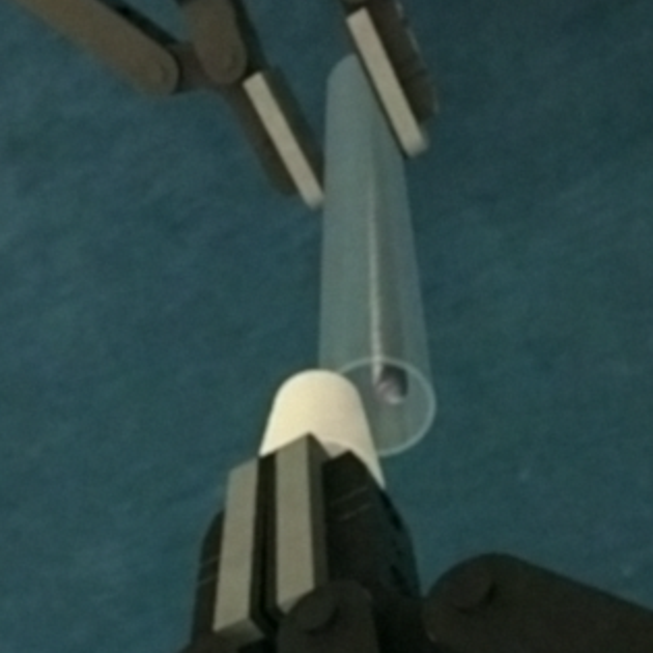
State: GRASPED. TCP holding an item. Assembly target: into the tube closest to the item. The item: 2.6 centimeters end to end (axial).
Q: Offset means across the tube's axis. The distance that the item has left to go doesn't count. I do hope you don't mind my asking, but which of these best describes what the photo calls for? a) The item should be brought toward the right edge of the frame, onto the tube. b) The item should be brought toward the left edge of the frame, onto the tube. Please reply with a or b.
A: a
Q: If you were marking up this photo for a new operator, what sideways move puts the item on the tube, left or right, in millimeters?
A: Right, 10.4 mm
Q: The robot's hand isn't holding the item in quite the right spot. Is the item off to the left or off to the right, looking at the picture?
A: It's off to the left.
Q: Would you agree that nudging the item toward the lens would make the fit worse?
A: Yes
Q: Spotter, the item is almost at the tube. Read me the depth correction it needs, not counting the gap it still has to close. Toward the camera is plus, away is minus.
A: -2.1 mm
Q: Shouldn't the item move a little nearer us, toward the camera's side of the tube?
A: No
